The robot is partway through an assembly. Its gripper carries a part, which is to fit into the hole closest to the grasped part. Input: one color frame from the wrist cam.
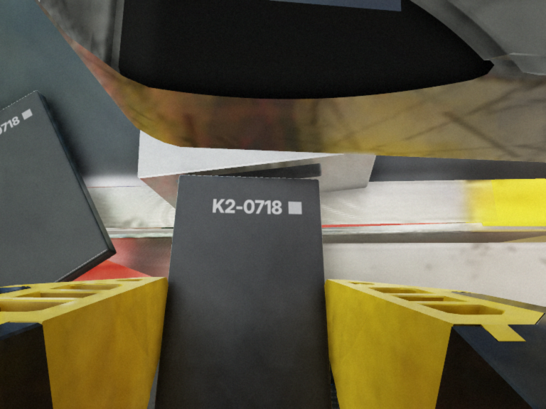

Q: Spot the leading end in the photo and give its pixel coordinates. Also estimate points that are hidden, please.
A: (249, 180)
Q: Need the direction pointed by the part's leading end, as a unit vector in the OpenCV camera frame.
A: [0.00, -0.92, 0.40]
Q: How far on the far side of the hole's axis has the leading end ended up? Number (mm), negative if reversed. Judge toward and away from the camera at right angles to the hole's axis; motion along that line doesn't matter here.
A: -5.1
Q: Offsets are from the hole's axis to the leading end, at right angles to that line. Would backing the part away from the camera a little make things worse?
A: No
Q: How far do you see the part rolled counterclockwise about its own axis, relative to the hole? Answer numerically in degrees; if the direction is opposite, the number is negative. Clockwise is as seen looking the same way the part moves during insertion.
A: -12
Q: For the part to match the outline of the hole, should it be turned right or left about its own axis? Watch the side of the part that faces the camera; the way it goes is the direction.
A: left
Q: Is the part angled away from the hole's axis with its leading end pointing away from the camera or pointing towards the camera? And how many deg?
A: 4° away
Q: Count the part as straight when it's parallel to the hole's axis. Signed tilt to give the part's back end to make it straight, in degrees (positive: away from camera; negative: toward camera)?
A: +4°
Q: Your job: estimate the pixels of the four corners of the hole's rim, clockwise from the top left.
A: (174, 180), (321, 162), (321, 176), (185, 191)
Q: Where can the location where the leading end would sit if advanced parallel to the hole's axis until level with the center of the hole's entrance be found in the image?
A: (249, 171)
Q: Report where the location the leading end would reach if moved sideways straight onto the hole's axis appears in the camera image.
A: (249, 186)
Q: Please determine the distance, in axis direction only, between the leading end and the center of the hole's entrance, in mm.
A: 3.1
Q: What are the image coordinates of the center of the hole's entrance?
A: (249, 178)
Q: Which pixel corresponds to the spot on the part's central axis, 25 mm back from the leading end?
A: (248, 255)
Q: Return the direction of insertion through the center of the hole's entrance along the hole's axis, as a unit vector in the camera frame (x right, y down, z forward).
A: [-0.07, -0.94, 0.33]
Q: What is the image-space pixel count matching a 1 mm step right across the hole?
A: 3.0
